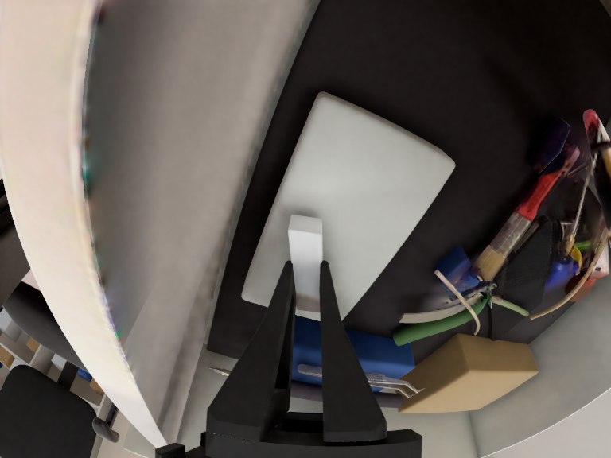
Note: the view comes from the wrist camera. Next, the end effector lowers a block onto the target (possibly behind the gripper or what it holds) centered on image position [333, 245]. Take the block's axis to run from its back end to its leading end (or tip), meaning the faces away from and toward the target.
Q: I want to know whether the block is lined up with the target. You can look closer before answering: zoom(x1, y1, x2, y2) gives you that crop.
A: zoom(120, 70, 480, 430)
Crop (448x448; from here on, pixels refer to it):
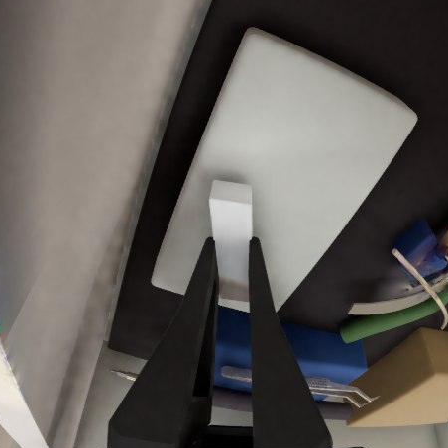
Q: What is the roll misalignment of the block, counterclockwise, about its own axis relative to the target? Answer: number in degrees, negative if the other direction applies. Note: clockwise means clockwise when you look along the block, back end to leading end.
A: 24
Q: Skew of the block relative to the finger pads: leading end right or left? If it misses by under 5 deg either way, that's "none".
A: none
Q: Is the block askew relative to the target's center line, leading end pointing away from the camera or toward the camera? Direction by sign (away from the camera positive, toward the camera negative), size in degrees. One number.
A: 1
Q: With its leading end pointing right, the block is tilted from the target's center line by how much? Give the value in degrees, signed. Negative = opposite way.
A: 1
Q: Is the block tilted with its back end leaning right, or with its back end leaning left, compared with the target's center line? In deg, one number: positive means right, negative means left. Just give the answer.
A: -1
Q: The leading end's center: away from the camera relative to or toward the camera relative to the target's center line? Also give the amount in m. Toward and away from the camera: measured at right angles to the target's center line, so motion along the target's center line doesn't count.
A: away, 0.0053 m
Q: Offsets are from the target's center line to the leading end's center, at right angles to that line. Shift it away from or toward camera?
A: Toward
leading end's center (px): (235, 235)
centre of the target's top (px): (265, 217)
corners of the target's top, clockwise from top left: (249, 33), (421, 119), (271, 319), (150, 286)
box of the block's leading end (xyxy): [213, 178, 252, 280]
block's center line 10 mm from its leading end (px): (233, 252)
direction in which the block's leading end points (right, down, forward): [0.06, -0.56, 0.83]
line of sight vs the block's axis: 41 deg
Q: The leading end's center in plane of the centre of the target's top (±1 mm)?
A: no
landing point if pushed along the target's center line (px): (235, 227)
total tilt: 1 deg
